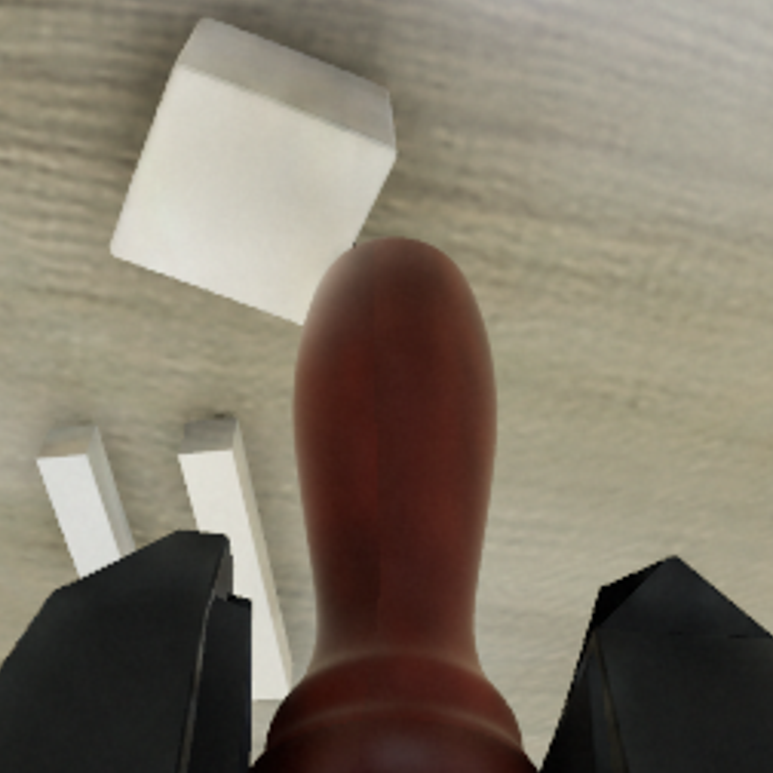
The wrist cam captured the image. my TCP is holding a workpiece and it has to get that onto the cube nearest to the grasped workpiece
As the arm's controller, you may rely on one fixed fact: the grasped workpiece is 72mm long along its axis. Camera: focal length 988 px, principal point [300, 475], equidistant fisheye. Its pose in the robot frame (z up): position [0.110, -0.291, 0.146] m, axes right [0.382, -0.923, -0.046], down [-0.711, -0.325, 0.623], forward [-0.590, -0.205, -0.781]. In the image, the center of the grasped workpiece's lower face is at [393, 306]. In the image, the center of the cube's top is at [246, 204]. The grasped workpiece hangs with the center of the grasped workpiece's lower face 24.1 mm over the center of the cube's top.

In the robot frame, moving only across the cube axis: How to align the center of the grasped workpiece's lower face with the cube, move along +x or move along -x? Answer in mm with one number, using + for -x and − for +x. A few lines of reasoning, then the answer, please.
Move right ≈ -17.9 mm, along [0.32, -0.95, 0.00]
Move farther from the camera ≈ 0.0 mm, along [-0.95, -0.32, 0.00]
x: -17.9 × 0.32 + 0.0 × -0.95 = -5.7 mm
Final answer: 5.7
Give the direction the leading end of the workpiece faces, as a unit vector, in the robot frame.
[-0.01, -0.04, -1.00]
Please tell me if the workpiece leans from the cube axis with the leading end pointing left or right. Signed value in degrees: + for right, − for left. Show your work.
Leading end at [393, 306]
50 mm back along its center line: [395, 659]
If it were straight, that would be at [414, 673]
The difference has a component of 22.1 px left
At about 14.98 px/mm, that's 22.1 / 14.98 = 1.5 mm
Its tail end leans asin(1.5 / 50) = 2° that way, so its leading end points right
Final answer: 2
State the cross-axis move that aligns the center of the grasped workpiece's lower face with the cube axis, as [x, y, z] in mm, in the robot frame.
[-5.7, 17.0, 0.0]
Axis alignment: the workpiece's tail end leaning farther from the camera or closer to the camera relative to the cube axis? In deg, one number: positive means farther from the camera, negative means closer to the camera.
-1
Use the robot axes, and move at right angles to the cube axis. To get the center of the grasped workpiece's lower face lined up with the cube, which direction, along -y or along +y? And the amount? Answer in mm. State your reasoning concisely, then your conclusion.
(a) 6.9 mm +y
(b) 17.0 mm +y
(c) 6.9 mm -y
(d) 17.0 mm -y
Move right ≈ -17.9 mm, along [0.32, -0.95, 0.00]
Move farther from the camera ≈ 0.0 mm, along [-0.95, -0.32, 0.00]
y: -17.9 × -0.95 + 0.0 × -0.32 = 17.0 mm
Final answer: b
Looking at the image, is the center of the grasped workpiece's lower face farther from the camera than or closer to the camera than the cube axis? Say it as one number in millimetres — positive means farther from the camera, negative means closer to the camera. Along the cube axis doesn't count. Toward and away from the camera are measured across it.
0.0
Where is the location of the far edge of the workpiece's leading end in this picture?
[384, 374]
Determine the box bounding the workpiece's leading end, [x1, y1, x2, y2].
[313, 232, 473, 374]
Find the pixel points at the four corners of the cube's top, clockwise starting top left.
[174, 63], [400, 152], [311, 332], [105, 256]
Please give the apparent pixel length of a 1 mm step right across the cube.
7.8
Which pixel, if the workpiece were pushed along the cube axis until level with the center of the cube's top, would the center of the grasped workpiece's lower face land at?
[387, 216]
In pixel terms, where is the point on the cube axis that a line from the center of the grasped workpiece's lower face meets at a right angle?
[225, 292]
